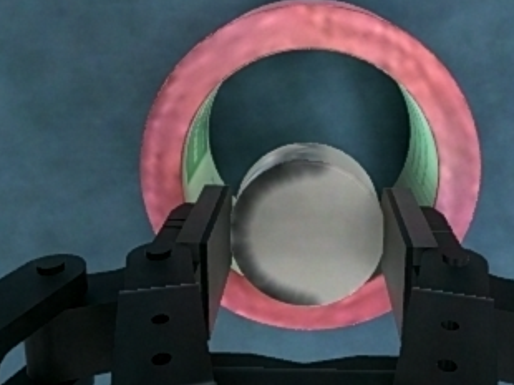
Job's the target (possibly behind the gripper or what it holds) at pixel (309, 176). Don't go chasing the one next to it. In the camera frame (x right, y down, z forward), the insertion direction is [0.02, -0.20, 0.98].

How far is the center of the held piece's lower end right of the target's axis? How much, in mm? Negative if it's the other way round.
-0.7
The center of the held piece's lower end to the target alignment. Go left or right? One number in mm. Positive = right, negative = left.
0.7
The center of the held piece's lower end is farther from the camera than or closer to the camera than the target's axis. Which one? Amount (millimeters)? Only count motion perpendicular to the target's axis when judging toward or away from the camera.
Farther, 8.3 mm
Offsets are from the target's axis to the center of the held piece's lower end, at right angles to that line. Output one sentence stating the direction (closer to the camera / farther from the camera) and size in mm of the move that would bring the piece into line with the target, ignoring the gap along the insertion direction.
Move it 8.3 mm closer to the camera.
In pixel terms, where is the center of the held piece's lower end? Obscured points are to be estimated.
(307, 210)
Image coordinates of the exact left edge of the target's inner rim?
(180, 176)
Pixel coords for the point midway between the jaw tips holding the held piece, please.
(306, 229)
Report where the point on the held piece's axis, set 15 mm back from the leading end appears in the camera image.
(306, 231)
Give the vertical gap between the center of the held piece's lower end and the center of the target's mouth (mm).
4.9 mm
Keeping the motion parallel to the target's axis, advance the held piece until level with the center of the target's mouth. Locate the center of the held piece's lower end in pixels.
(307, 203)
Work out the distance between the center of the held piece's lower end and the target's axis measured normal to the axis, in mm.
8.3 mm
